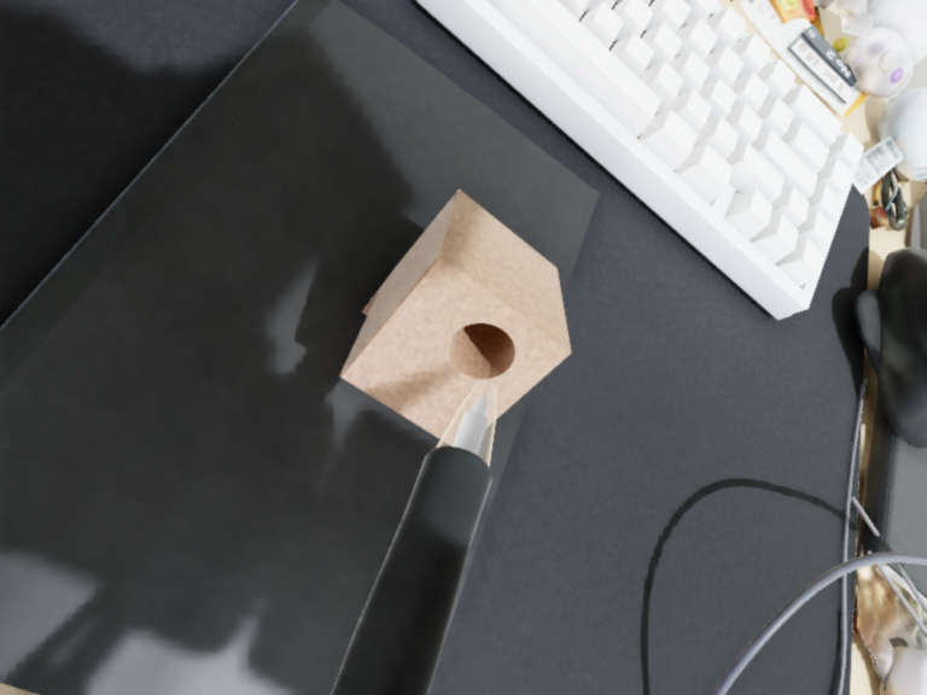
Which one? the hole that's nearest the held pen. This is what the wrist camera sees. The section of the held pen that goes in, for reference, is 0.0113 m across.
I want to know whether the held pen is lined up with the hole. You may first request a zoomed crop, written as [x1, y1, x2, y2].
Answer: [310, 260, 640, 590]
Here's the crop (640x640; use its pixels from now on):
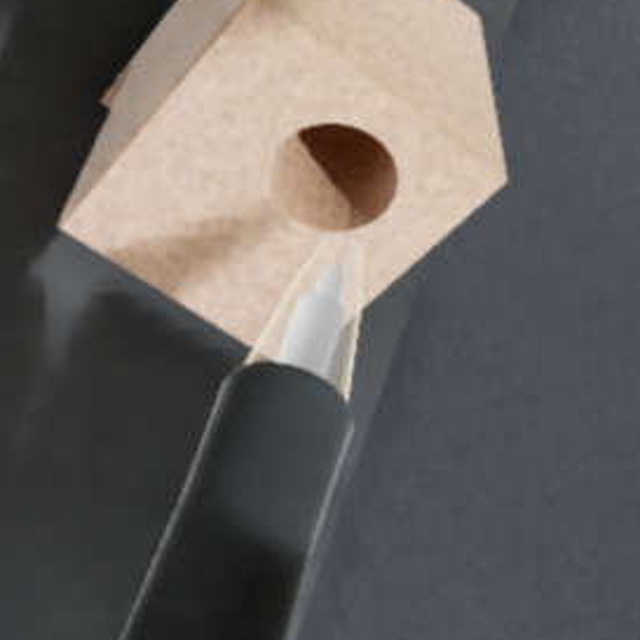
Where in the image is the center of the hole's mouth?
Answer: [332, 179]
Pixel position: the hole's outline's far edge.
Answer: [329, 231]
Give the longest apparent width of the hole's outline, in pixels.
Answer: 131
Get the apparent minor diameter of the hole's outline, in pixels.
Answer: 108
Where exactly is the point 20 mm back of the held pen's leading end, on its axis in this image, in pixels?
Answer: [279, 429]
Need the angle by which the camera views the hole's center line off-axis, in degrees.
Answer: 33.7
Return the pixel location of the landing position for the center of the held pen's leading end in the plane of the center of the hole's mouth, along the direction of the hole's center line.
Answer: [347, 180]
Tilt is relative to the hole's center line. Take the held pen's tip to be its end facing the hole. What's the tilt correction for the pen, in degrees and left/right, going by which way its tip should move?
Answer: 11.8° left
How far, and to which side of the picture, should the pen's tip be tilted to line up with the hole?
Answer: 11.8° to the left
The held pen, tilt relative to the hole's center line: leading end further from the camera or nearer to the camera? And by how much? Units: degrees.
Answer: 13.8° nearer
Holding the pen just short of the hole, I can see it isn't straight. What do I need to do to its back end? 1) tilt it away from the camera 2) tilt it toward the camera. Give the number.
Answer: 2
